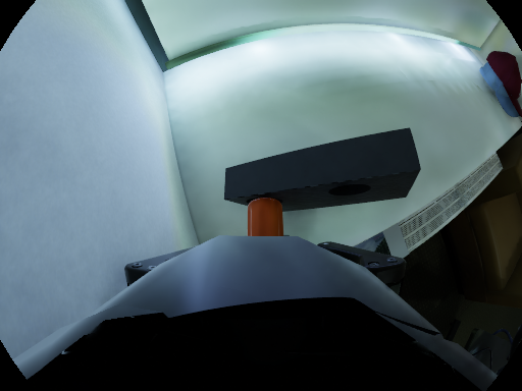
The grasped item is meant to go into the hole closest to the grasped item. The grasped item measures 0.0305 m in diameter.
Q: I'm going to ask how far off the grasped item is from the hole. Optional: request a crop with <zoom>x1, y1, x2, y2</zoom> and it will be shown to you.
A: <zoom>200, 170, 310, 280</zoom>
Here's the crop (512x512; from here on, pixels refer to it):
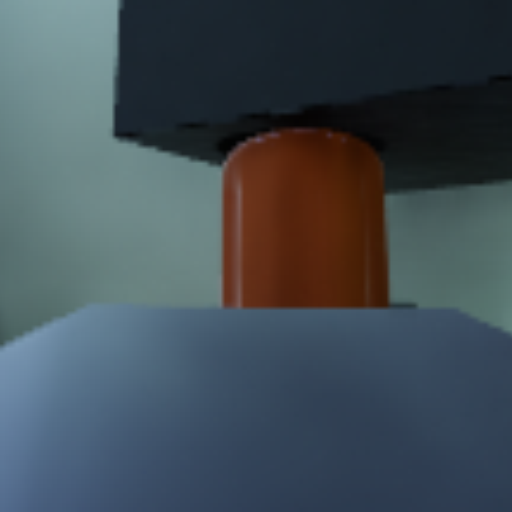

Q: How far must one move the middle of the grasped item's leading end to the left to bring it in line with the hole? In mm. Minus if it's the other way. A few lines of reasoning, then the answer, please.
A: Leading end at (302, 152), hole at (301, 147)
Gap along the axis ≈ 3.3 mm
Pushed straight in, it lands at (302, 135)
Its miss has a component of 1.2 px to the right
Scale that way ≈ 5.07 px/mm
Offset = 1.2 / 5.07 = 0.2 mm
So: 0.2

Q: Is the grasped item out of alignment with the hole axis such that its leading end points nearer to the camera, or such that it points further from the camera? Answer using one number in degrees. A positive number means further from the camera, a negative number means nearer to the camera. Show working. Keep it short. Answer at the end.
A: If it were straight, the grasped item would be seen about 79° from end-on
It's seen about 67° from end-on
Its back end leans 79 - 67 = 12° nearer to the camera, so its leading end points further from the camera
So: 12

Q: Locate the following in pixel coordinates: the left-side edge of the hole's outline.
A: (214, 147)

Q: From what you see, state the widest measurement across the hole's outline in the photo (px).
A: 173

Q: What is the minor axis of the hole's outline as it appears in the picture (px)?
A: 35

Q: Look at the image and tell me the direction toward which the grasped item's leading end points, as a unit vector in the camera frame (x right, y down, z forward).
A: [-0.01, -0.91, 0.42]

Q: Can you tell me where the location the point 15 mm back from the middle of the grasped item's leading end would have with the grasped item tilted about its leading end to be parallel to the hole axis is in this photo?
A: (302, 230)
